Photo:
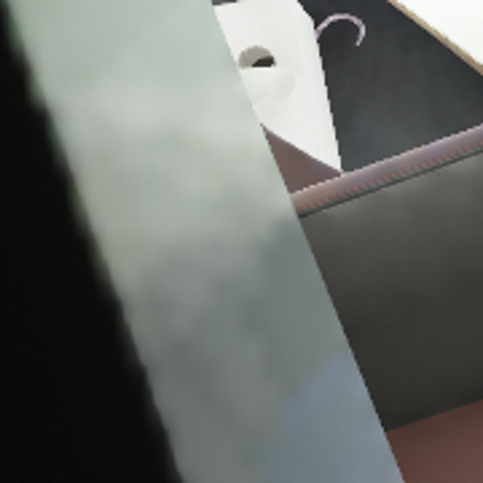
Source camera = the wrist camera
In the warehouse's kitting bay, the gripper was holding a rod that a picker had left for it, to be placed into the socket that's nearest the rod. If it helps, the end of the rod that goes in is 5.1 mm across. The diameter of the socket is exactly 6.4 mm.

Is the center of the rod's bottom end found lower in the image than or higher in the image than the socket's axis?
lower

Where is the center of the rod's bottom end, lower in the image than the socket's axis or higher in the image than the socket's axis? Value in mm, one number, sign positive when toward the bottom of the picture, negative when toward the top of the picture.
2.6

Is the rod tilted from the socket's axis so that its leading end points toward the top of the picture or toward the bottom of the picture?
up

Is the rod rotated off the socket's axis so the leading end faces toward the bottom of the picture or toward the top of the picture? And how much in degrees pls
5.9° up

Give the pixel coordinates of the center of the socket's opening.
[255, 66]

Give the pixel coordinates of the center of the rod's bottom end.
[278, 82]

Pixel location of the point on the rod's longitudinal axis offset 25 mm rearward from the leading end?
[266, 85]

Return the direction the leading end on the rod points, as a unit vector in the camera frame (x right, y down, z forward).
[0.21, -0.02, 0.98]

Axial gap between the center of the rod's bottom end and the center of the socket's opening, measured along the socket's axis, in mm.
Hard to tell when looking along the axis: probably 0 to 19 mm. A side view would settle it.

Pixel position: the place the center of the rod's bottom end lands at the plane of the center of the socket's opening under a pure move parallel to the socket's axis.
[279, 82]

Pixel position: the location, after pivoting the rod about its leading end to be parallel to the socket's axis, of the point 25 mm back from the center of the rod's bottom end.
[260, 67]
